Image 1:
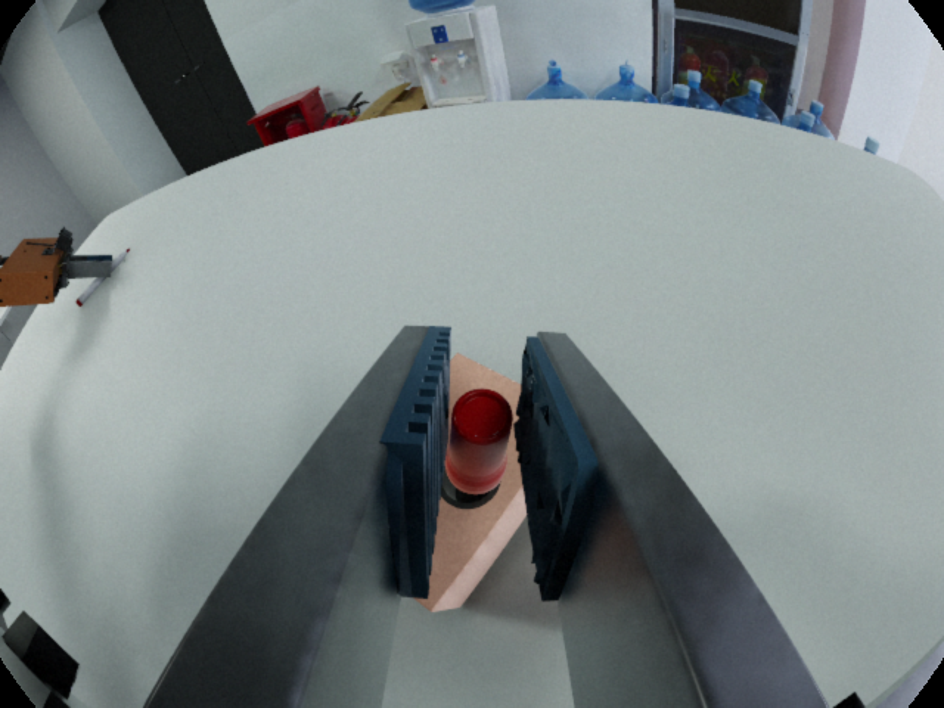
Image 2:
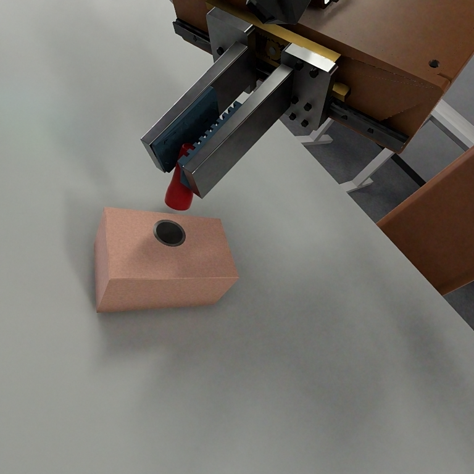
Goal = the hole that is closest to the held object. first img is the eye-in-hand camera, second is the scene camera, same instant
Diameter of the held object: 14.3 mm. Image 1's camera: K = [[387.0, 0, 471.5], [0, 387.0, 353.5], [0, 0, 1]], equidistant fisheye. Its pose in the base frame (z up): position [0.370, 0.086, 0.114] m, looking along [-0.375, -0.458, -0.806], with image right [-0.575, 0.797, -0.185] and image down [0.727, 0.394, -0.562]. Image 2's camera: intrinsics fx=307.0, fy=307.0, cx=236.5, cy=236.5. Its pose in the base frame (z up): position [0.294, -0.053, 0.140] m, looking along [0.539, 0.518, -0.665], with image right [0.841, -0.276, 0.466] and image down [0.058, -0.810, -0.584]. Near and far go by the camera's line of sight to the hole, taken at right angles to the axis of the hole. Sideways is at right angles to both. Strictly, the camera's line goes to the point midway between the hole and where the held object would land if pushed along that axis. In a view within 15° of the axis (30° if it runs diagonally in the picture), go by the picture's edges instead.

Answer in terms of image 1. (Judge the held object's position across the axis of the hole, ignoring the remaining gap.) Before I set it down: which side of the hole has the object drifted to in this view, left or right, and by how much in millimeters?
Right, 3.2 millimeters

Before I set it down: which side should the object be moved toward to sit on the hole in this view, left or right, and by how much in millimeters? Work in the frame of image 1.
Left, 3.2 millimeters

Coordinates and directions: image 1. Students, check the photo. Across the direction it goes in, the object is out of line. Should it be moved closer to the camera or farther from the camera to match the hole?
Farther

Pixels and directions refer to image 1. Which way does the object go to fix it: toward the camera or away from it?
Away from the camera, 5.3 mm.

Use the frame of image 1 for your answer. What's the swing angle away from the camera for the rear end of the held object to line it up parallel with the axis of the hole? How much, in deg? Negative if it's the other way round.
+9

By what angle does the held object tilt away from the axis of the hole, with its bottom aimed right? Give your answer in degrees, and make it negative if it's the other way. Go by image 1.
-9
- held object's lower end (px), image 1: (475, 465)
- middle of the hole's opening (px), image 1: (468, 477)
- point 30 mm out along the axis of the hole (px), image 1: (441, 438)
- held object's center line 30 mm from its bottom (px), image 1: (481, 419)
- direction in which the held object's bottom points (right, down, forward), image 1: [-0.03, 0.52, 0.85]
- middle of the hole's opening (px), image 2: (169, 232)
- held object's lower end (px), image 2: (177, 202)
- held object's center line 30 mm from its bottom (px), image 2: (191, 152)
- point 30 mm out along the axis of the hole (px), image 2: (188, 197)
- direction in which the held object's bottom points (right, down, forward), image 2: [-0.33, 0.74, 0.58]
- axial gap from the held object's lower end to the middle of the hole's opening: 18.6 mm
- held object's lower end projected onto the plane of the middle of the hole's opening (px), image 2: (166, 224)
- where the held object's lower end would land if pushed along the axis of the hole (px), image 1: (487, 485)
